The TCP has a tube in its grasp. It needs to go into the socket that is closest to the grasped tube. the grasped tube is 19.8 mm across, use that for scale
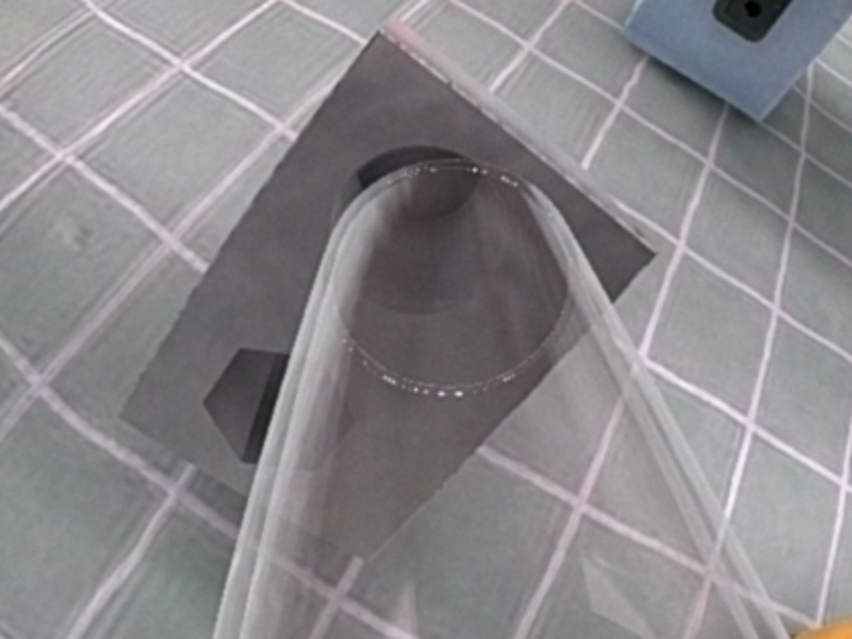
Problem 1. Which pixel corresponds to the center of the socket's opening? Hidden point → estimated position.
x=419, y=233
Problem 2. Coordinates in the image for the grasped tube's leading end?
x=451, y=283
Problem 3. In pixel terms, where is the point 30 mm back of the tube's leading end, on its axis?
x=481, y=572
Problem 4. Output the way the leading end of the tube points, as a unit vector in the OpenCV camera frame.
[-0.11, -0.37, 0.92]
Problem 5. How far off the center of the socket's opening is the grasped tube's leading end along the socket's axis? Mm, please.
28.5 mm
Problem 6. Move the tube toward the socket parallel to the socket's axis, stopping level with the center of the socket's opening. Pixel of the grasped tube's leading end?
x=440, y=186
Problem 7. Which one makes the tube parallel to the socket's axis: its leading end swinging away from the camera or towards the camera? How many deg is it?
away, 0.6°
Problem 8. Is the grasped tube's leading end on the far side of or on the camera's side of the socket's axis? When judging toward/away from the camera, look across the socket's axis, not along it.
camera's side
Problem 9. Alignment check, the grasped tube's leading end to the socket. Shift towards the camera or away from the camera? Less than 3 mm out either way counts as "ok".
away
